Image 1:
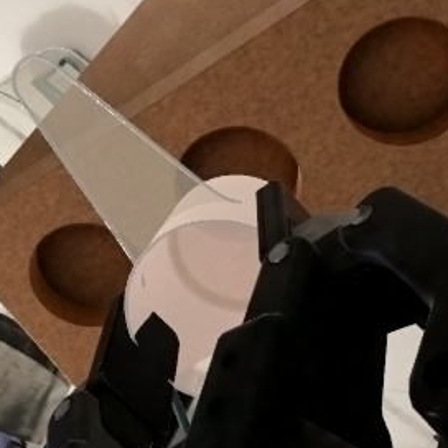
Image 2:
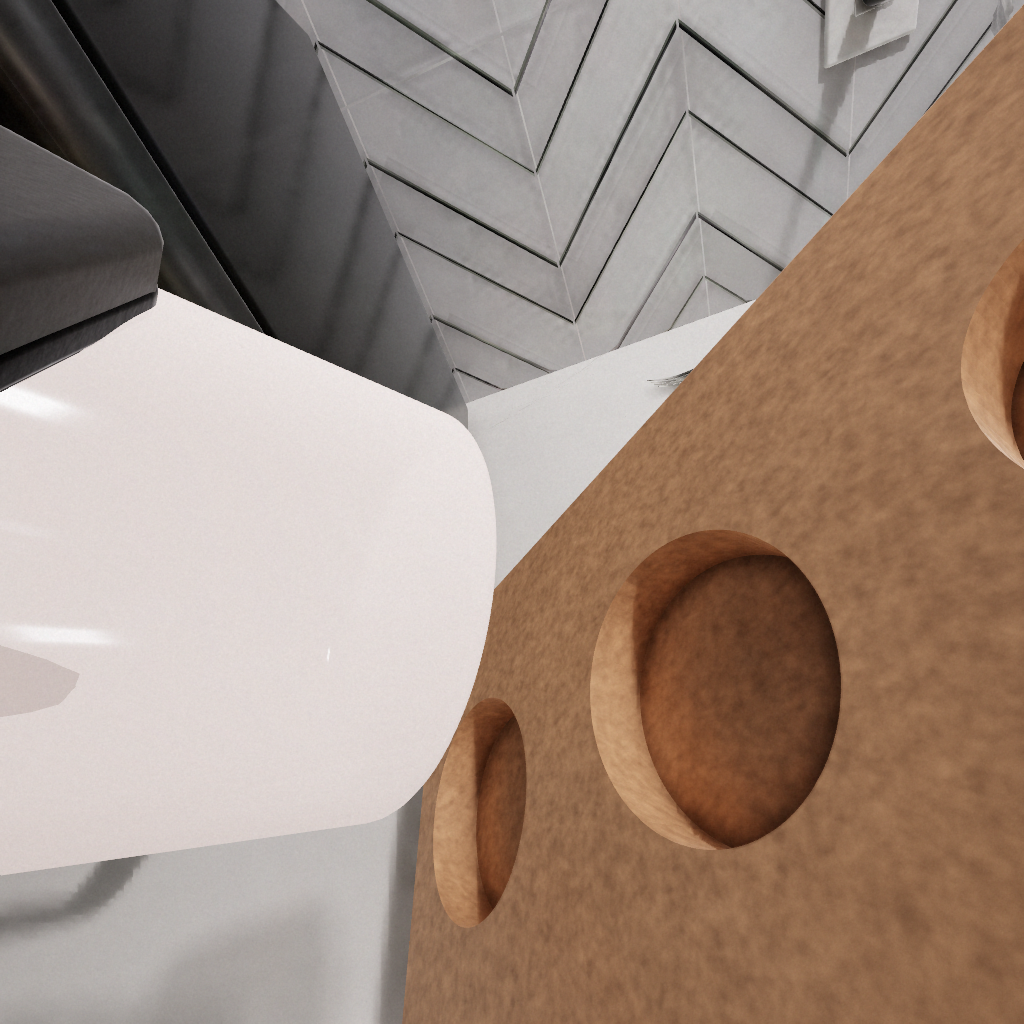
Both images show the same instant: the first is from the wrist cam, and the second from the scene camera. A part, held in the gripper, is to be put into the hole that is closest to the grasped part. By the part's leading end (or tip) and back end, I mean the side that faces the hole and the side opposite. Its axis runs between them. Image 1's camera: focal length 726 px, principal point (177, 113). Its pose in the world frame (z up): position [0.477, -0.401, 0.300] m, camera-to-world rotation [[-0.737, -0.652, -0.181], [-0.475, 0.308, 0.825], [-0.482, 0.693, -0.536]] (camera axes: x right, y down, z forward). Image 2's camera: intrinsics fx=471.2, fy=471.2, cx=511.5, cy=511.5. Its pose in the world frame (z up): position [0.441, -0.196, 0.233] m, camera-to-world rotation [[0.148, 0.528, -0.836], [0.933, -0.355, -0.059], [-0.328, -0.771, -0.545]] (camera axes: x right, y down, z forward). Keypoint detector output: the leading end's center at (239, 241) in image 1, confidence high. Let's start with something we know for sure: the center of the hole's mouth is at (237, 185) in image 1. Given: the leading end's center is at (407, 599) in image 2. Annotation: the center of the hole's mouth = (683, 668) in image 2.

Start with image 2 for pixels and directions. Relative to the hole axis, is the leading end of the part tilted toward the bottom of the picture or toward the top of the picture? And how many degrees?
up, 7 degrees

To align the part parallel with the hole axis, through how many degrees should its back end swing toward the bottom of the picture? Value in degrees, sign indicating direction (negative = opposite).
-7

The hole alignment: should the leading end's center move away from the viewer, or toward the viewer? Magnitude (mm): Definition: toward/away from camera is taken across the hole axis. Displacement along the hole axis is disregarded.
away, 0.5 mm

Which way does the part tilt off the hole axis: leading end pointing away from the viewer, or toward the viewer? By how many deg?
away, 7 degrees

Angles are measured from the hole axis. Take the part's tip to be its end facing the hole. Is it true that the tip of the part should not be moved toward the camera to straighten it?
No

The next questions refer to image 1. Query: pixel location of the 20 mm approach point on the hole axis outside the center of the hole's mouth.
(238, 210)

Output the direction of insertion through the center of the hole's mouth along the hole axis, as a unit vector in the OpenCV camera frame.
[0.06, -0.33, 0.94]

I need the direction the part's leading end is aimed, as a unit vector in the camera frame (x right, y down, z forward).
[0.18, -0.19, 0.97]

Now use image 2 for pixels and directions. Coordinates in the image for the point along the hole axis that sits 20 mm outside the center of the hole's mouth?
(581, 635)

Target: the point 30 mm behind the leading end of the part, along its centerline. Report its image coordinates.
(80, 548)

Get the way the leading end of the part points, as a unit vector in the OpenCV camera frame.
[0.82, 0.24, 0.51]

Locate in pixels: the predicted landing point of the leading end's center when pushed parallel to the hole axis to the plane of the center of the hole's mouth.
(683, 683)

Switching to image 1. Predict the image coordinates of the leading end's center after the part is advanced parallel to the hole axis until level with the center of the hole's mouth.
(236, 180)
